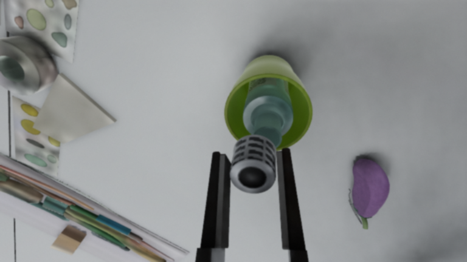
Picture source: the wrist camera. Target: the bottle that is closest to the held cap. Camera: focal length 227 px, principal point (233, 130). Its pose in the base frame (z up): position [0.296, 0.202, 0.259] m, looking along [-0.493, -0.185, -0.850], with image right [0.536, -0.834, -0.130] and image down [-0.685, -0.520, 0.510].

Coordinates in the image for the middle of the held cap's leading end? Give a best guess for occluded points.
(254, 153)
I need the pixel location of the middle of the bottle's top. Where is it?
(267, 138)
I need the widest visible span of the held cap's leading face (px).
43 px
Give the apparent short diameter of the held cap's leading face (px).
35 px
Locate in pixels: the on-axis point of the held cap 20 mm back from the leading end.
(252, 173)
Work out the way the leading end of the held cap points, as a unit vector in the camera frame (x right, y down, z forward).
[0.14, -0.50, 0.85]
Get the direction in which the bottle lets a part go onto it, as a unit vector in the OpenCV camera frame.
[0.13, -0.51, 0.85]
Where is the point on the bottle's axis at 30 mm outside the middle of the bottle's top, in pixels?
(267, 166)
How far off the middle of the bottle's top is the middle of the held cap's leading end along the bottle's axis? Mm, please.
17 mm
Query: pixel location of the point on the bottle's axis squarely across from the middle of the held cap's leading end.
(267, 153)
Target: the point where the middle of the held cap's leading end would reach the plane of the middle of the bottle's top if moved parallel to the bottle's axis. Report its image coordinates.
(255, 138)
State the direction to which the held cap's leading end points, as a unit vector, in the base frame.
[0.00, -0.01, -1.00]
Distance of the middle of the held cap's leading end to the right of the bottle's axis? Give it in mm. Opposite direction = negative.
-8
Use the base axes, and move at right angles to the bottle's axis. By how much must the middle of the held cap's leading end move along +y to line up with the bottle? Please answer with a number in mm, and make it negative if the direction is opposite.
-7
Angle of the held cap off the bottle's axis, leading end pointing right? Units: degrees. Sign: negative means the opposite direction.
0
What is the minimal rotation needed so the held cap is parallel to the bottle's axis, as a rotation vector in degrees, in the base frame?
[1, 0, 0]
